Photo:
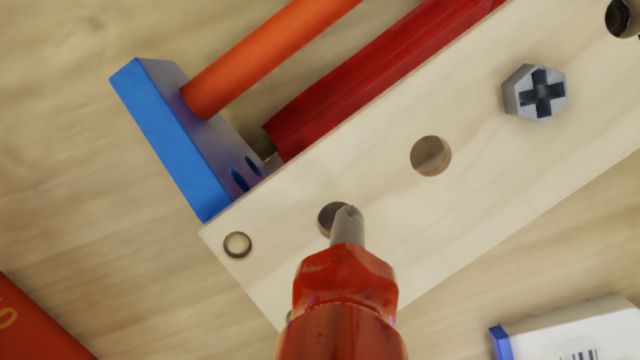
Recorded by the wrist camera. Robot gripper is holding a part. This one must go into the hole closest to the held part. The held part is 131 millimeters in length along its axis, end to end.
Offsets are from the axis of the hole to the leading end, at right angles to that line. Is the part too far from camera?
No
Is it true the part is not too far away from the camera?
Yes
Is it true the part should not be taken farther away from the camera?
No
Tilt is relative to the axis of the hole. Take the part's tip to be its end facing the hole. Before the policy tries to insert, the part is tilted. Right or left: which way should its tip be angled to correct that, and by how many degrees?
Left, 7 degrees
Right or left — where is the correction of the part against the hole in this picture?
Left
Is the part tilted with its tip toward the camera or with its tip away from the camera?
It's tilted 4° with its tip toward the camera.
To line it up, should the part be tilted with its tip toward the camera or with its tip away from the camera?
Tilt it 4° with its tip away from the camera.
